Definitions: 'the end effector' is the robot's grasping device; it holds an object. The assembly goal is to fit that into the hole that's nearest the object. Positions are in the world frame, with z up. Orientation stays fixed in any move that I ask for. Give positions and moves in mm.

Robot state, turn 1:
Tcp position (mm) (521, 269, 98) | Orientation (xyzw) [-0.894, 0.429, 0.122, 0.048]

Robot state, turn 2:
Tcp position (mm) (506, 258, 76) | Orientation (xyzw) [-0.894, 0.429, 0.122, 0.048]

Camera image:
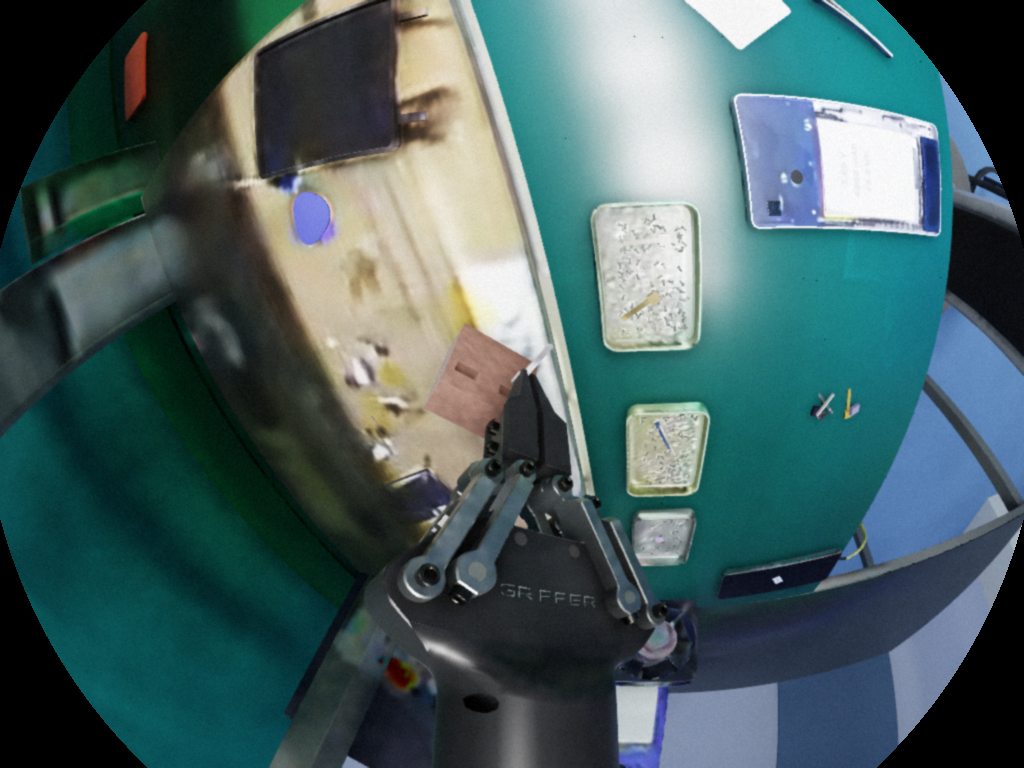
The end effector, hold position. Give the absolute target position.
(506, 258, 76)
